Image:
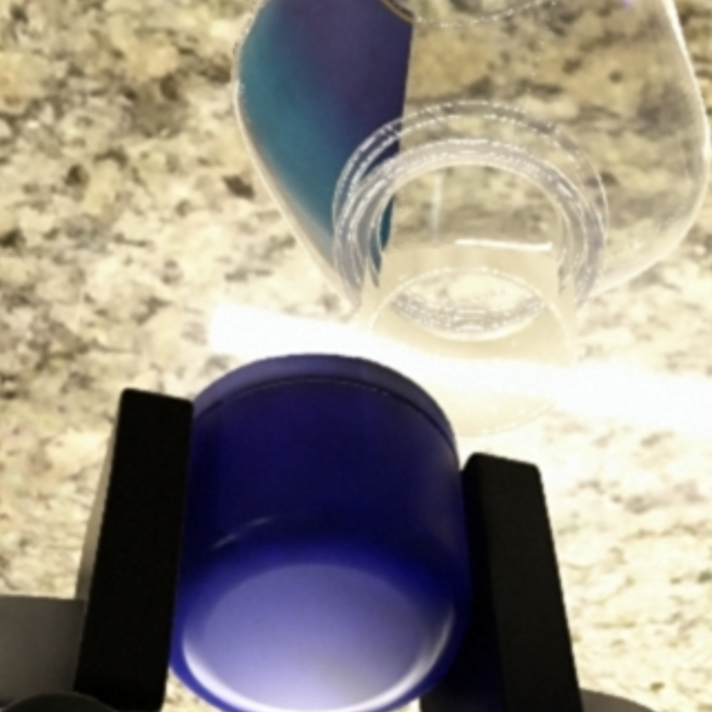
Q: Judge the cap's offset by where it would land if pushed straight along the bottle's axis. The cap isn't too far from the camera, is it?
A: Yes, it is.
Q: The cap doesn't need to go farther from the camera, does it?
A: No, it doesn't.
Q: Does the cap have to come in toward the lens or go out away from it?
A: in
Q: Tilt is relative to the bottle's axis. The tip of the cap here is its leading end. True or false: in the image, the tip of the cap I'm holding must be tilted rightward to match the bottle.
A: True
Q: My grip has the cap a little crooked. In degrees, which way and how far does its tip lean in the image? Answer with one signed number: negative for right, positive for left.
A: 6°
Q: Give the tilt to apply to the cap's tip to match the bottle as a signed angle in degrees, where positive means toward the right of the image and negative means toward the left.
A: +6°
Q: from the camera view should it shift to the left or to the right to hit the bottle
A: to the right
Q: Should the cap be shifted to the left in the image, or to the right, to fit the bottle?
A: It should be shifted to the right.
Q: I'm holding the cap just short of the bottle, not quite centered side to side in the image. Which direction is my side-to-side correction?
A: Rightward.
